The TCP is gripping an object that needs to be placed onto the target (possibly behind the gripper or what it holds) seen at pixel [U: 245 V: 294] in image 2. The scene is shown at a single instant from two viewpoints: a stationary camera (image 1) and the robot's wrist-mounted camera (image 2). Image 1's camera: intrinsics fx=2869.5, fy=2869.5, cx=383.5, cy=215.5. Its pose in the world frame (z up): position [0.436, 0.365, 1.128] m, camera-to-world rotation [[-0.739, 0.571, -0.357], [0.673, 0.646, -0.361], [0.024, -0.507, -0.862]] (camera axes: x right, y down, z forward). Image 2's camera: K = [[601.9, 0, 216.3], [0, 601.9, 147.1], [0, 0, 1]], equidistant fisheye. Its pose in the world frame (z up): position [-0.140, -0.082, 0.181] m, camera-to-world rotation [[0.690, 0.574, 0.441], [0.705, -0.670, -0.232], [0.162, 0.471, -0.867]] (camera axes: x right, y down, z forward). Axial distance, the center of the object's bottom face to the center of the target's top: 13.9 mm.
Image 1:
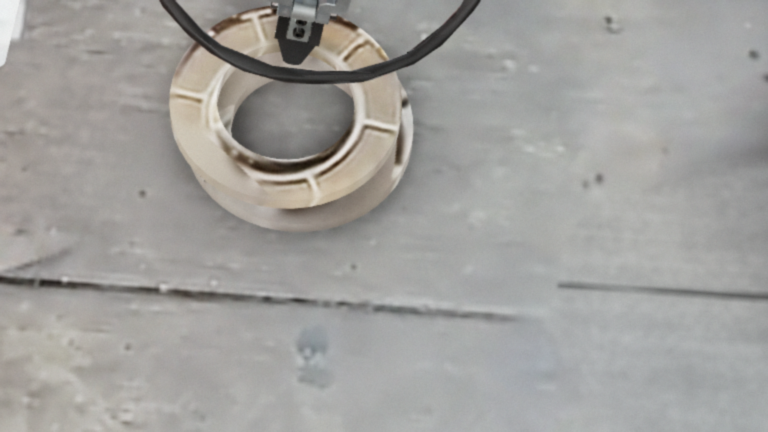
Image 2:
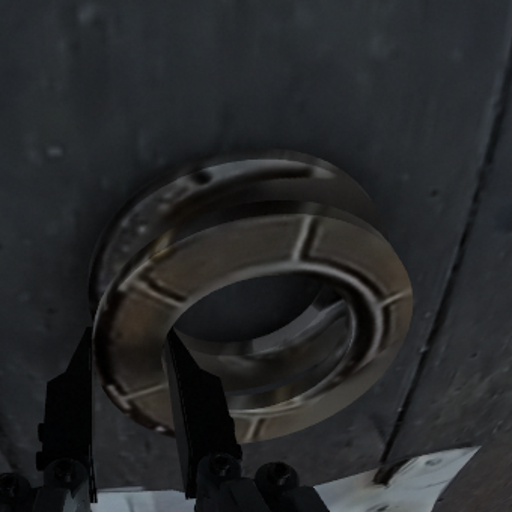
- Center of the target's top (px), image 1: [299, 125]
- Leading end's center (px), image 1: [285, 109]
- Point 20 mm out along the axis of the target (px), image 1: [298, 101]
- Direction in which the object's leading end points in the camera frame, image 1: [-0.04, 0.51, 0.86]
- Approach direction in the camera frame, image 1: [-0.02, 0.51, 0.86]
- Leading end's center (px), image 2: [255, 335]
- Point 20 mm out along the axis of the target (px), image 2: [258, 336]
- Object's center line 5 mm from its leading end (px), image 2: [258, 345]
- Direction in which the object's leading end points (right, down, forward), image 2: [-0.16, -0.46, 0.88]
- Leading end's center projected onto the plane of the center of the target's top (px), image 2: [246, 306]
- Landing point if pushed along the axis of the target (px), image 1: [286, 125]

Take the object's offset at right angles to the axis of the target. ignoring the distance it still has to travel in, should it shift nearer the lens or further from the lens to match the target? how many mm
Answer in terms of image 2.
nearer the lens, 5.7 mm

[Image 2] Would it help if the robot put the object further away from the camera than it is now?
No

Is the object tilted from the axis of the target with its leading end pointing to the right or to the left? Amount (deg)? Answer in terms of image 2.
0 degrees
